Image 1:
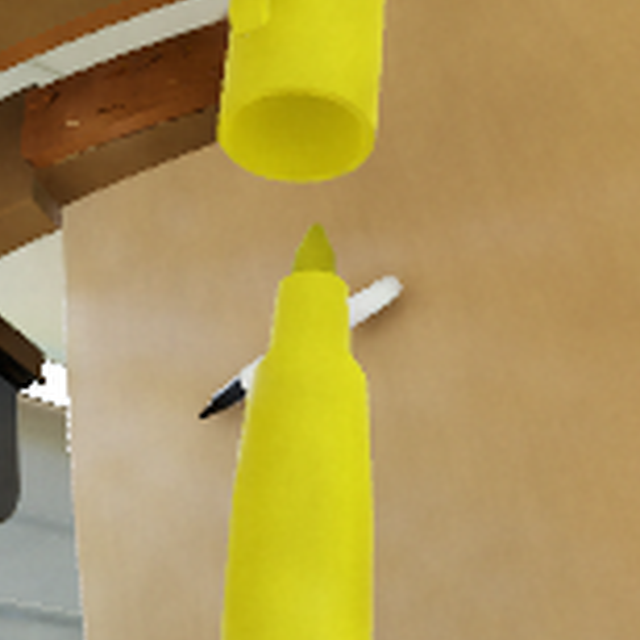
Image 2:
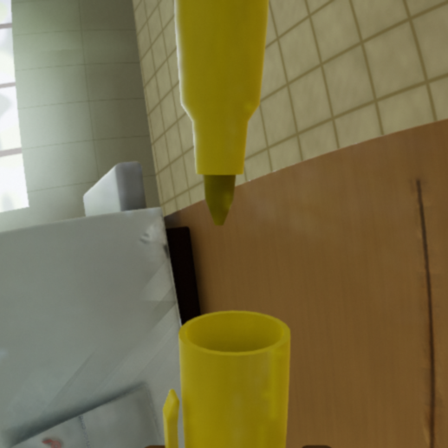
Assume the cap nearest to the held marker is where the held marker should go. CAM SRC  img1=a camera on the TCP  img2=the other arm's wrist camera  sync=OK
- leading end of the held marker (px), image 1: [316, 226]
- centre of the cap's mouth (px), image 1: [296, 136]
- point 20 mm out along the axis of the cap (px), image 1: [279, 322]
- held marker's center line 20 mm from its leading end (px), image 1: [304, 454]
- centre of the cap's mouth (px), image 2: [234, 330]
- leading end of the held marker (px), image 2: [219, 224]
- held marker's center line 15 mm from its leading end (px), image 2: [220, 95]
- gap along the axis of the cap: 12.1 mm
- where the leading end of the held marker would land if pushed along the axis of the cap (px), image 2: [221, 321]
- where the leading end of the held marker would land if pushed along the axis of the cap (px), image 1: [324, 120]
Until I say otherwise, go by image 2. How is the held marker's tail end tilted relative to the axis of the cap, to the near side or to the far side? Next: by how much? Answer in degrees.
0.4° to the far side
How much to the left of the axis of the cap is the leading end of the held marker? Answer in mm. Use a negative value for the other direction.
1.6
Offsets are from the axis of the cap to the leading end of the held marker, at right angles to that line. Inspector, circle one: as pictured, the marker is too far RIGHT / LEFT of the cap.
Left
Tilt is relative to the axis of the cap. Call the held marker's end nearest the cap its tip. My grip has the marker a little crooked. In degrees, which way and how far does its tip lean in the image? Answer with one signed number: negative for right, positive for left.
1.5°
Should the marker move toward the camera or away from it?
toward
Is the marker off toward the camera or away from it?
away
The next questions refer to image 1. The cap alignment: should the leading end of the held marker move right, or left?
left
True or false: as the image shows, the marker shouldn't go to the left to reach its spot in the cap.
False
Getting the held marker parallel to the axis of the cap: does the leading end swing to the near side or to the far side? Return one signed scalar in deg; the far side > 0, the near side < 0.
1.3
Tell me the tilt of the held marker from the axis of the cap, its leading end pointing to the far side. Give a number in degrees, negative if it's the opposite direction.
-1.3
